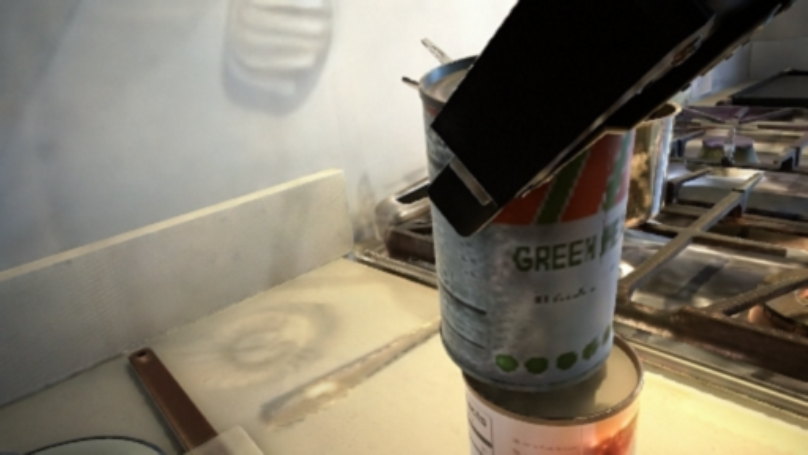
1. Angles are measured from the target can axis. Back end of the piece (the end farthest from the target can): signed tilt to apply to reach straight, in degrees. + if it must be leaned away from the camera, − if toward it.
9.5°

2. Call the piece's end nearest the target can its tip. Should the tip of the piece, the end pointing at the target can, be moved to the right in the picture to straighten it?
Yes

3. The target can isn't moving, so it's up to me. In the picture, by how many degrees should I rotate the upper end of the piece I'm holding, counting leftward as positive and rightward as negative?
2.2°

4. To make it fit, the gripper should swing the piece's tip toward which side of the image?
Right

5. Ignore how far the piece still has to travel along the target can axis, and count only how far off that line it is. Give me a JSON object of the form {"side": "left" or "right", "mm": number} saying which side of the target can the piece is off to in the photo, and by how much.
{"side": "left", "mm": 10.3}

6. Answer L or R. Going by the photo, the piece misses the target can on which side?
L

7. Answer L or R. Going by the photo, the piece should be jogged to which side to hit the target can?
R

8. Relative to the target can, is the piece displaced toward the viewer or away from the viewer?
Away from the viewer

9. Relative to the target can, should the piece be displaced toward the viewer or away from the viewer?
Toward the viewer
